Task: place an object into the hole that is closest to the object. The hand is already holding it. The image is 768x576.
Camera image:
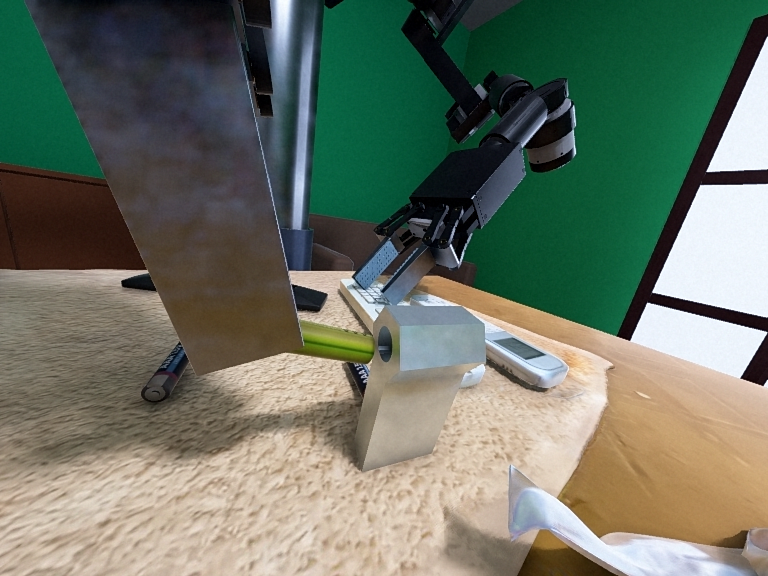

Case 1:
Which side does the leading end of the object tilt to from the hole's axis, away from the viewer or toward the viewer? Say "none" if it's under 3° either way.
Away
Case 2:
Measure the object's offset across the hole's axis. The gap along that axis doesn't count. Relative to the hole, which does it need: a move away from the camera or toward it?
toward
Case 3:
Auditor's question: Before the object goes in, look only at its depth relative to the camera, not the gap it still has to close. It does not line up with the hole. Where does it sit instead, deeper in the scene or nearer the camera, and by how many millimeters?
Deeper in the scene, 8.3 mm
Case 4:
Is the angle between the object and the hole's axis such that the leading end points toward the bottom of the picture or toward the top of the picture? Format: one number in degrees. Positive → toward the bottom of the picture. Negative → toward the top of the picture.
12
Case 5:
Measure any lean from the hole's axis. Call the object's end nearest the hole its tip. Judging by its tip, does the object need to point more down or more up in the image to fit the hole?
up
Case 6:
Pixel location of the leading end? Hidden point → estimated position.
(368, 349)
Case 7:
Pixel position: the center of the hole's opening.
(384, 343)
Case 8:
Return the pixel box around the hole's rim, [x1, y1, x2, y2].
[378, 326, 392, 362]
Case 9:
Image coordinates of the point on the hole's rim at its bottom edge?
(385, 362)
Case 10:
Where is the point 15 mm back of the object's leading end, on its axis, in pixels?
(328, 342)
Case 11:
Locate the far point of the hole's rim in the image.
(378, 344)
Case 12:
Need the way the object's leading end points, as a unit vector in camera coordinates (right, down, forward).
[0.84, 0.28, 0.46]
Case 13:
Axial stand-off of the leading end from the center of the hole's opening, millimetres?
2.5 mm
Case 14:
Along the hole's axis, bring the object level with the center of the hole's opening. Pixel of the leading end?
(375, 349)
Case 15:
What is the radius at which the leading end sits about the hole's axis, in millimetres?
8.4
